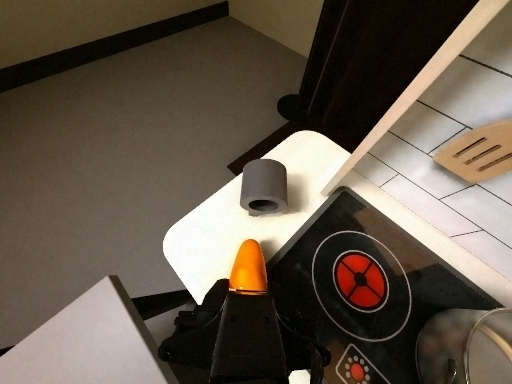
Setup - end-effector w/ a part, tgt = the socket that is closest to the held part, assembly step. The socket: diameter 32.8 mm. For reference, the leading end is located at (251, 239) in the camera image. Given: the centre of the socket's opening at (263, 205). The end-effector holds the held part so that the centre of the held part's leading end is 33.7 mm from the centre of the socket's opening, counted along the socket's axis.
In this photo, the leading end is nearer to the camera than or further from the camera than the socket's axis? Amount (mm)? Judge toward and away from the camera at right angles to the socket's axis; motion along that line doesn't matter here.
Hard to tell from this view: probably between 2.0 mm further and 15.0 mm further. A closer look or another angle would help.
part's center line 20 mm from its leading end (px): (249, 259)
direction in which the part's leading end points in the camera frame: [0.06, -0.89, 0.45]
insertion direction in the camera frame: [0.05, -0.89, 0.45]
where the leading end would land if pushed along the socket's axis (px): (253, 209)
